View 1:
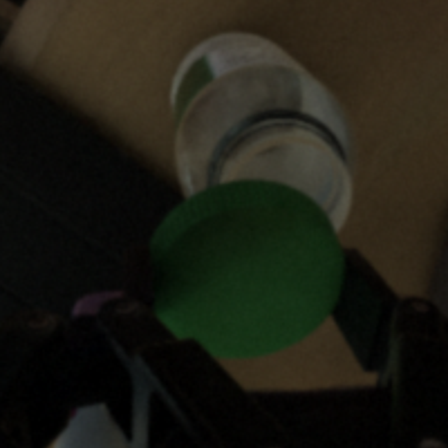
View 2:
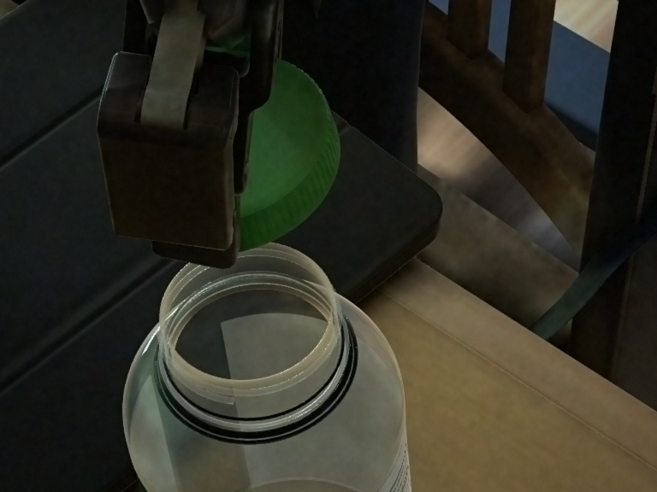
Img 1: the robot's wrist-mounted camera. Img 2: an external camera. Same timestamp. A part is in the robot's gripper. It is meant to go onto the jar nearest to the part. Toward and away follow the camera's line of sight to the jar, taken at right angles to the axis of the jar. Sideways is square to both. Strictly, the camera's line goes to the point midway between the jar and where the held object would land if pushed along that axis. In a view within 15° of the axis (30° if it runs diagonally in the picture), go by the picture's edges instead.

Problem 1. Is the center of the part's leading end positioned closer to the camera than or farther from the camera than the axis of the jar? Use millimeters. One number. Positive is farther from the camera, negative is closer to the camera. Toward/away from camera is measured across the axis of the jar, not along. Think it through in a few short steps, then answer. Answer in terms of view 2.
View 2: leading end at [228, 163], jar at [247, 310]
View 1: leading end at [243, 265], jar at [289, 202]
Let g be the gap along the axis, d the offset away from view 2's camera, and s the offset to the right in view 2
s ≈ 1.5 mm
In view 2 it looks 38.8 mm out along the axis: 0.6 g + 0.8 d = 38.8
In view 1 it looks -20.8 mm across the axis (right is positive): -0.98 d + 0.21 s = -20.8
Solving: g = 35.9 mm, d = 21.5 mm
Answer: 21.5
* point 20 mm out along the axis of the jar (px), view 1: [301, 228]
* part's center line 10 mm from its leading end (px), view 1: [248, 286]
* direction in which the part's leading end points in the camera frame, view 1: [0.01, -0.61, 0.79]
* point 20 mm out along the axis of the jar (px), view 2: [239, 265]
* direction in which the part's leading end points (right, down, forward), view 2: [0.18, 0.59, 0.79]
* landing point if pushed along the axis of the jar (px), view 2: [242, 247]
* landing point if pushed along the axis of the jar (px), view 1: [231, 213]
